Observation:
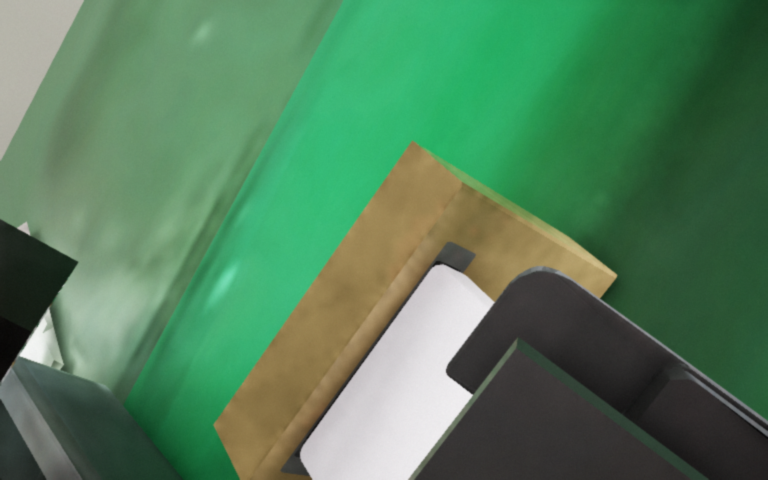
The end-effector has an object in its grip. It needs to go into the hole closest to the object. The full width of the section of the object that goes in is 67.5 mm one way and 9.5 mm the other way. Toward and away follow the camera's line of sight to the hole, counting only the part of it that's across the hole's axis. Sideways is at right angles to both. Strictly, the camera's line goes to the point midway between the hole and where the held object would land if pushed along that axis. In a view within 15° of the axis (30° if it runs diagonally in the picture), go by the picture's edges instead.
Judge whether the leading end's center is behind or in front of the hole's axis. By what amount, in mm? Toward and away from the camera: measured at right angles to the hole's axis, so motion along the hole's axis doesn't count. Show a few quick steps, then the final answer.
Leading end at (375,362), hole at (376,365)
Gap along the axis ≈ 0.7 mm
Pushed straight in, it lands at (374,360)
Its miss has a component of 4.2 px toward the viewer
Scale that way ≈ 2.27 px/mm
Offset = 4.2 / 2.27 = 1.9 mm
=> 1.9 mm in front
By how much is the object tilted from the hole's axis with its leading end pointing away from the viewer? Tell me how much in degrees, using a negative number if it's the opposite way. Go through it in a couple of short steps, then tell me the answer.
If it were straight, the object would be seen about 52° from end-on
It's seen about 52° from end-on
Its back end leans 52 - 52 = 0°
=> 0
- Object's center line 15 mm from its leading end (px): (404,398)
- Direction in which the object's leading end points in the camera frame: [-0.50, -0.51, 0.70]
